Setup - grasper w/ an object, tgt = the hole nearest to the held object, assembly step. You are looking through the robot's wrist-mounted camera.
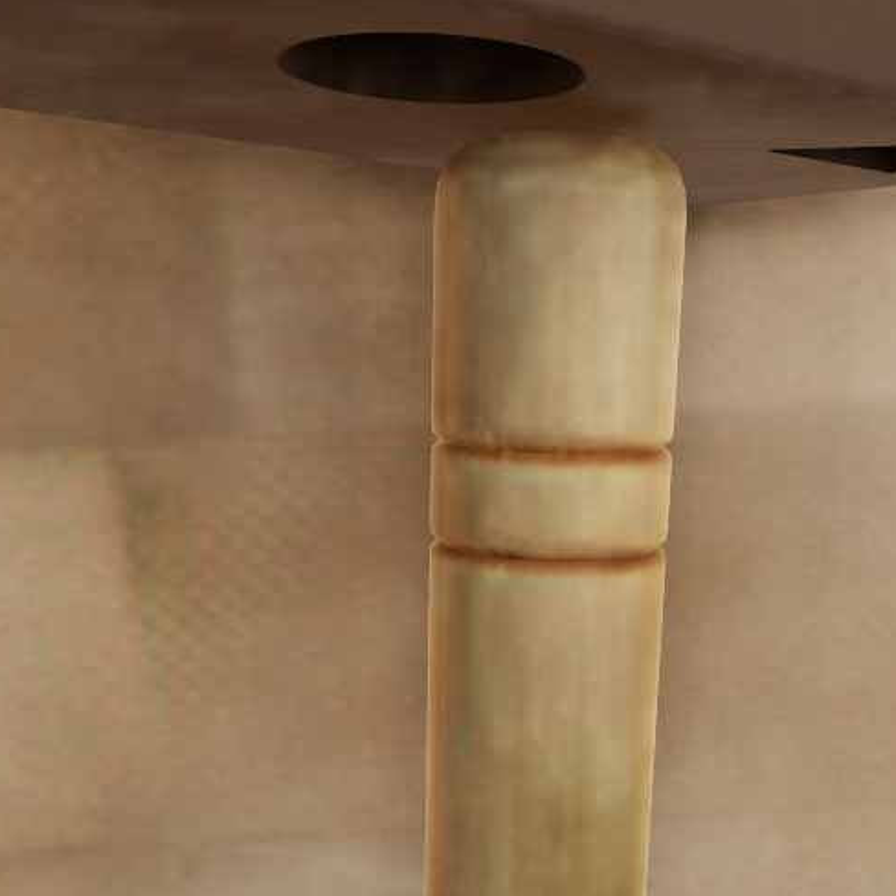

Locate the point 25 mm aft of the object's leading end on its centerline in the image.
(550, 505)
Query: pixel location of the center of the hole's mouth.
(431, 72)
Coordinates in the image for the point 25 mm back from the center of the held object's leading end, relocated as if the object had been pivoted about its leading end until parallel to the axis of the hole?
(544, 506)
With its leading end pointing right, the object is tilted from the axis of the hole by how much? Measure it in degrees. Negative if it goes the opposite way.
-1
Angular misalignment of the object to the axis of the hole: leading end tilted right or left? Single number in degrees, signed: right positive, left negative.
-1
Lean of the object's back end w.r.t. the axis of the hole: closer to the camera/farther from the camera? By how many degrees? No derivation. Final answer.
2° farther
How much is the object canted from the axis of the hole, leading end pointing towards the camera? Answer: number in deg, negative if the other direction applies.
2
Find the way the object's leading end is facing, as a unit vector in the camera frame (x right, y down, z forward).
[0.02, -0.97, -0.23]
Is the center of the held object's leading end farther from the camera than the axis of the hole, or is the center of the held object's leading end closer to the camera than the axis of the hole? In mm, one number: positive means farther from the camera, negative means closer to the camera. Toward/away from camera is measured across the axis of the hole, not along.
10.1
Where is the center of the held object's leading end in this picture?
(561, 139)
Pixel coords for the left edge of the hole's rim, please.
(275, 65)
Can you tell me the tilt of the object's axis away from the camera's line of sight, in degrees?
82
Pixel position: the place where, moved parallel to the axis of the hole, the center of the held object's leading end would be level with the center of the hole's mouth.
(562, 111)
